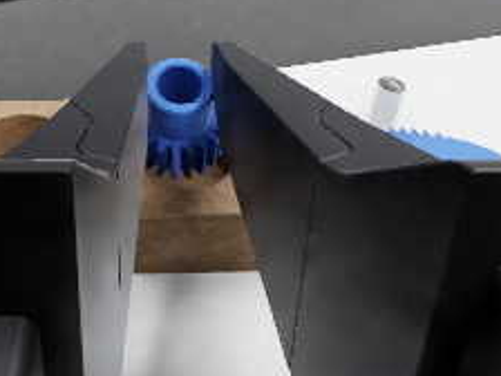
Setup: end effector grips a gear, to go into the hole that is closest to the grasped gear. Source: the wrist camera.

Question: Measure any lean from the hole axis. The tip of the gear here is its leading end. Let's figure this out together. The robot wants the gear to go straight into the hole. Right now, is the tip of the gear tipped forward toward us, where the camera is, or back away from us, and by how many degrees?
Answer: Back away from us, 15 degrees.

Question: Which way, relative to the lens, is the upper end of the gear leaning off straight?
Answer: Toward the lens

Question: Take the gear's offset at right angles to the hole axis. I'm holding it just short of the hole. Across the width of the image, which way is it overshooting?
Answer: To the left.
